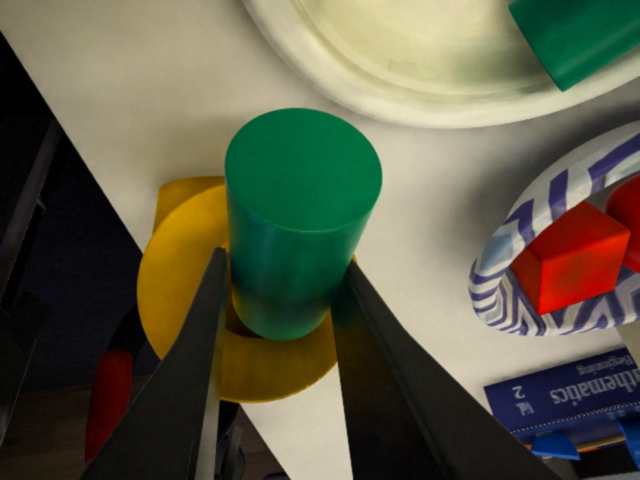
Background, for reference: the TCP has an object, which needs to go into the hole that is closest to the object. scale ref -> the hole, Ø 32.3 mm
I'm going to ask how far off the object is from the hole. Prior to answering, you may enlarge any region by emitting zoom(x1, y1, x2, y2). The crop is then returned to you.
zoom(160, 160, 480, 480)
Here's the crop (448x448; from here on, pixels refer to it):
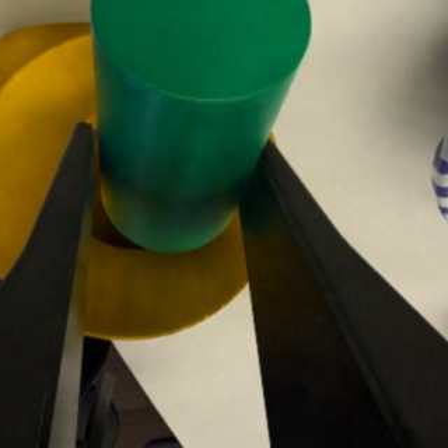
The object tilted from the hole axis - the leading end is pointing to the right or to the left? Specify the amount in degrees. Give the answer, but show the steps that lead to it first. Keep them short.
Leading end at [171, 185]
50 mm back along its center line: [196, 48]
If it were straight, that would be at [242, 123]
The difference has a component of 43.3 px to the left
At about 6.8 px/mm, that's 43.3 / 6.8 = 6.4 mm
Its back end leans asin(6.4 / 50) = 7° that way, so its leading end points to the right
=> right, 7 degrees
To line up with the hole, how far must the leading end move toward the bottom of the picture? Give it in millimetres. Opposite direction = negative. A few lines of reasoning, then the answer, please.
Leading end at [171, 185], hole at [136, 174]
Gap along the axis ≈ 4.8 mm
Pushed straight in, it lands at [166, 189]
Its miss has a component of 14.0 px toward the bottom of the picture
Scale that way ≈ 4.52 px/mm
Offset = 14.0 / 4.52 = 3.1 mm
=> -3.1
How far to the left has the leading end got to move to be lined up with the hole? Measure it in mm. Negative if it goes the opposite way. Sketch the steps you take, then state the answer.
Leading end at [171, 185], hole at [136, 174]
Gap along the axis ≈ 4.8 mm
Pushed straight in, it lands at [166, 189]
Its miss has a component of 31.1 px to the right
Scale that way ≈ 4.54 px/mm
Offset = 31.1 / 4.54 = 6.9 mm
=> 6.9
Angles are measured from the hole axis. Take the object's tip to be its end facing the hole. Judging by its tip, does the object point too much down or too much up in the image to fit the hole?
down
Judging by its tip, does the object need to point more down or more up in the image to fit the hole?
up
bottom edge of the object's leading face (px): [170, 253]
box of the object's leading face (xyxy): [100, 125, 238, 253]
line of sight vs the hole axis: 14 degrees
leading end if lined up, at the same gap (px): [139, 169]
